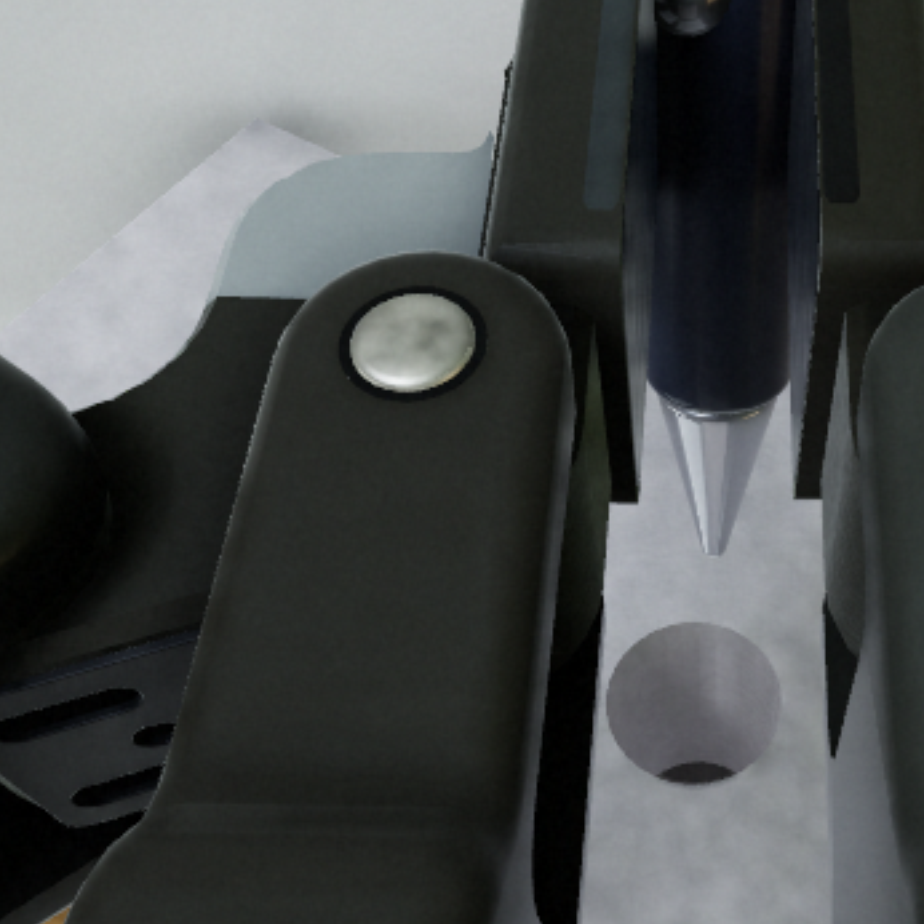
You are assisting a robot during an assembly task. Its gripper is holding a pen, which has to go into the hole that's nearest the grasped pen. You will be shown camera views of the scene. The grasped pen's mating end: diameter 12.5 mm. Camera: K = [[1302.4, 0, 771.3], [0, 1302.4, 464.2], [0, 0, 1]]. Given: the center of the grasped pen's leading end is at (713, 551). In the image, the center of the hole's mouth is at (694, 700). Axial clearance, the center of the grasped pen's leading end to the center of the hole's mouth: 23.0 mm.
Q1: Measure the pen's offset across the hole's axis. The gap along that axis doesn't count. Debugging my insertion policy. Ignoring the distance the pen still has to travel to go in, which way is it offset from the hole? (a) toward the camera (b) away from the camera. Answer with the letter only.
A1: b
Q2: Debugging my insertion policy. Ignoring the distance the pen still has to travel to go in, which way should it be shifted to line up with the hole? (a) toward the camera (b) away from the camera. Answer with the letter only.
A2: a
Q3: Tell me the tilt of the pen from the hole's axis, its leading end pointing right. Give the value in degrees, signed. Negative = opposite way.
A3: -1.3
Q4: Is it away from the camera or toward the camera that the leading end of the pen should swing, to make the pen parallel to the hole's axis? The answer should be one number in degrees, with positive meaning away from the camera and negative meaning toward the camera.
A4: 16.1
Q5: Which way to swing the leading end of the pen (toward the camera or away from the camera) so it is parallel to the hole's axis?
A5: away
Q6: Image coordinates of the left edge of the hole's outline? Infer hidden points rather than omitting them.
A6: (605, 702)
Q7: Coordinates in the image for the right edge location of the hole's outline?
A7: (782, 697)
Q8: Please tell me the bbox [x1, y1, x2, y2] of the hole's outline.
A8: [606, 622, 781, 783]
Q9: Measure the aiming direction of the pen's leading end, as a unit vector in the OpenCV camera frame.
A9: [-0.04, 0.77, 0.63]
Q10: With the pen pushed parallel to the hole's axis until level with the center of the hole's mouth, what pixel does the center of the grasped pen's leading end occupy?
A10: (714, 663)
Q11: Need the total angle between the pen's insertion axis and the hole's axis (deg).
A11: 16.1
